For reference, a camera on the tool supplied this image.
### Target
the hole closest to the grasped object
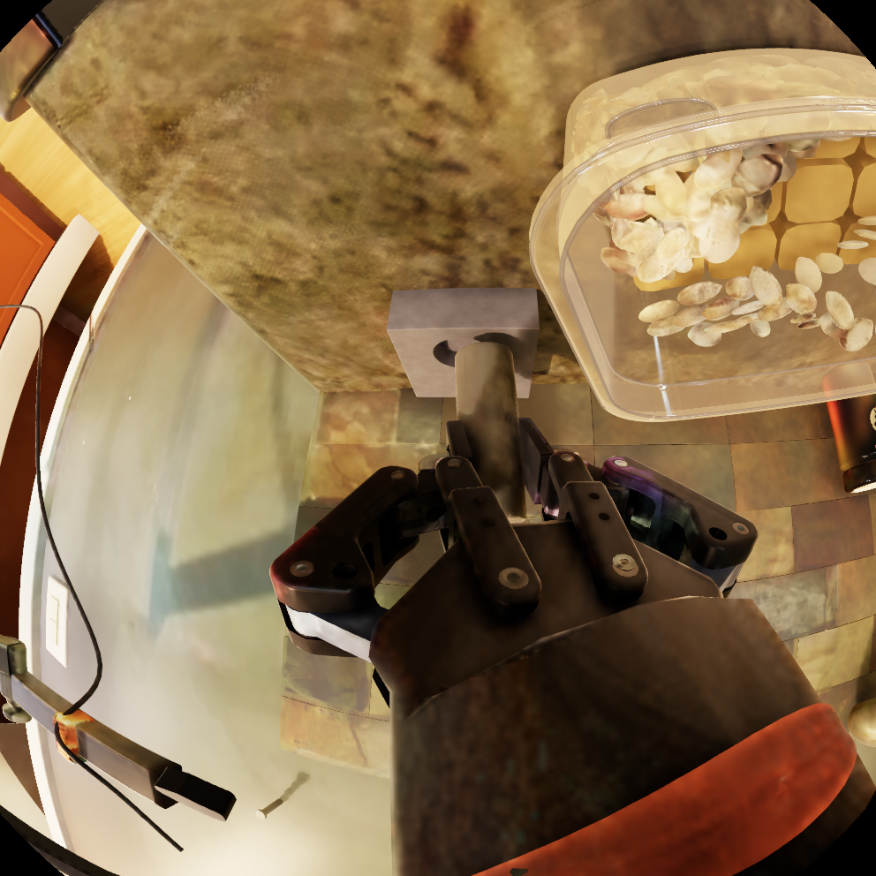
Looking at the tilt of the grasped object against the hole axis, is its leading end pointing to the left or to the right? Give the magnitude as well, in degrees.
5 degrees left
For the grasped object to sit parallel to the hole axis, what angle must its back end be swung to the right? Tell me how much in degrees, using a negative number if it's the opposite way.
-5
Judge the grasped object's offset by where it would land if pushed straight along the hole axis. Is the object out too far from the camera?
No
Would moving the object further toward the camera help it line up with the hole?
No
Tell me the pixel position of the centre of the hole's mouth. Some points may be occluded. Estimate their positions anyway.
x=462, y=354
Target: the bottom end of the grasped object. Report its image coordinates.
x=483, y=356
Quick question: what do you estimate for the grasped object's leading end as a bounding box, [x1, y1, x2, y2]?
[454, 340, 512, 370]
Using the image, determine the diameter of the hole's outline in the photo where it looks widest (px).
59
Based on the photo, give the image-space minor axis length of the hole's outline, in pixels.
30
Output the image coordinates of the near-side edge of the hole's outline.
x=462, y=337
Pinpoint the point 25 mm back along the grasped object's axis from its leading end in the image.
x=487, y=404
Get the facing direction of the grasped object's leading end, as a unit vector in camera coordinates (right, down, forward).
[-0.01, -0.94, 0.34]
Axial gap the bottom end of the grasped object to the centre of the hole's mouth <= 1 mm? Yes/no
No
